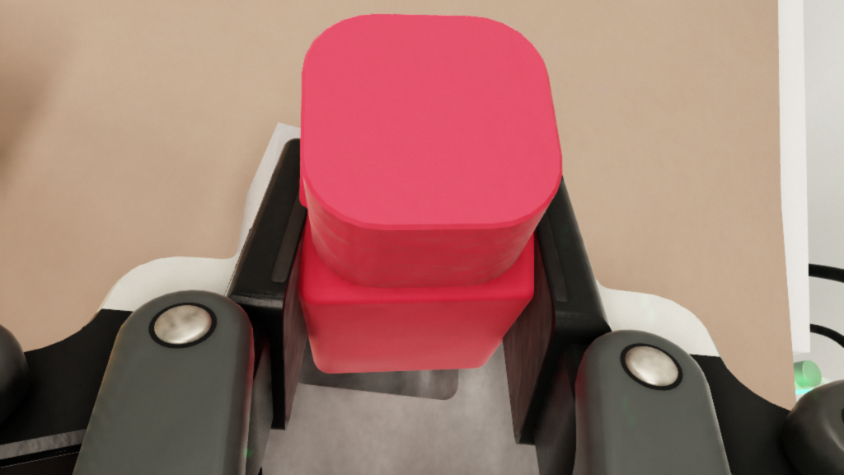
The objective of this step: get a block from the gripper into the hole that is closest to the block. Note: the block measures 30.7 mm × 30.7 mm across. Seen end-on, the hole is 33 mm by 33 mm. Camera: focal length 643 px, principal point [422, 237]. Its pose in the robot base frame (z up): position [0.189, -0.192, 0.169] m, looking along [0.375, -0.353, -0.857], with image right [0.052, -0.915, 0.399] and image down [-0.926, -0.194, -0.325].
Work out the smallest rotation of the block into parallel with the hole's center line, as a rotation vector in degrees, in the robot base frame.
[18, -2, 0]
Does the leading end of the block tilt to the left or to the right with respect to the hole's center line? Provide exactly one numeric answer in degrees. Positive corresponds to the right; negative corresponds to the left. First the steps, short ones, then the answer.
Leading end at [399, 287]
50 mm back along its center line: [426, 139]
If it were straight, that would be at [560, 174]
The difference has a component of 124.4 px to the left
At about 7.93 px/mm, that's 124.4 / 7.93 = 15.7 mm
Its back end leans asin(15.7 / 50) = 18° that way, so its leading end points to the right
Answer: 18
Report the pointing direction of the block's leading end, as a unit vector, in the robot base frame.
[-0.03, -0.32, -0.95]
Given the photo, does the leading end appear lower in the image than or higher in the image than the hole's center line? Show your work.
Leading end at [399, 287], hole at [382, 304]
Gap along the axis ≈ 7.3 mm
Pushed straight in, it lands at [385, 297]
Its miss has a component of 7.6 px toward the top of the picture
Scale that way ≈ 5.09 px/mm
Offset = 7.6 / 5.09 = 1.5 mm
Answer: higher
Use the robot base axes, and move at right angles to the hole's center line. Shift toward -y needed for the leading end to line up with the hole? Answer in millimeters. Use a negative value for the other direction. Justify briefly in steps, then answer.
Move to the right ≈ -0.6 mm, along [0.06, -1.00, 0.00]
Move toward the bottom of the picture ≈ 1.5 mm, along [-1.00, -0.06, 0.00]
y: -0.6 × -1.0 + 1.5 × -0.06 = 0.5 mm
Answer: -0.5
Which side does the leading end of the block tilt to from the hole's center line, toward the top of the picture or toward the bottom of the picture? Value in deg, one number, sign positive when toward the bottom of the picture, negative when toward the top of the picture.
3
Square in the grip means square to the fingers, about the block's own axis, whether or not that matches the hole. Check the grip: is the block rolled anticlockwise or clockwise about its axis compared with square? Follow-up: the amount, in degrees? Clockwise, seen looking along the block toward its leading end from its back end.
anticlockwise, 7°
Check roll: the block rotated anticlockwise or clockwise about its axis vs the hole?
anticlockwise
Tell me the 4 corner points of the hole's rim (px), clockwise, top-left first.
[308, 207], [462, 240], [457, 401], [285, 381]
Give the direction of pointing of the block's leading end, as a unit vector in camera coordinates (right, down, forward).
[-0.09, 0.40, 0.91]
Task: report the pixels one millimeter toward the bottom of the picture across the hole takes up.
5.1
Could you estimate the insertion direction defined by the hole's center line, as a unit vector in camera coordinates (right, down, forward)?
[-0.40, 0.32, 0.86]
